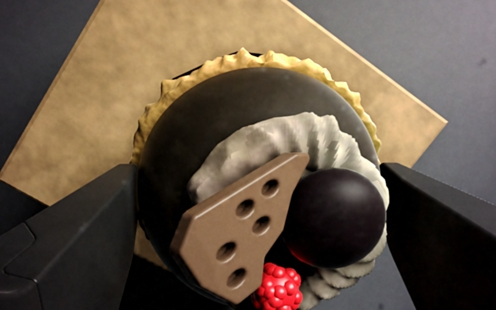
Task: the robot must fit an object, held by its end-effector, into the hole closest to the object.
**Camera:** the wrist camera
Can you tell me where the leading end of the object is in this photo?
x=253, y=171

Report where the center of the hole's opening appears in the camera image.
x=248, y=161

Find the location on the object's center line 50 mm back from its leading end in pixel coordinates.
x=285, y=294

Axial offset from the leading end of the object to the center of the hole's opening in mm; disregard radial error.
22 mm

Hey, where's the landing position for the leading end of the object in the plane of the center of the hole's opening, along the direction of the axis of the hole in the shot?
x=247, y=148

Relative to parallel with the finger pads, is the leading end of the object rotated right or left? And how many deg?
Left, 1°

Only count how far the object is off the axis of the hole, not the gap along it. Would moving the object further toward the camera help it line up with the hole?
No

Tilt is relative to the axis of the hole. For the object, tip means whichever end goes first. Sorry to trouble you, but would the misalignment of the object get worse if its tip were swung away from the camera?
No

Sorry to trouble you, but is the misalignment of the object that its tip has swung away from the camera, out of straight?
No
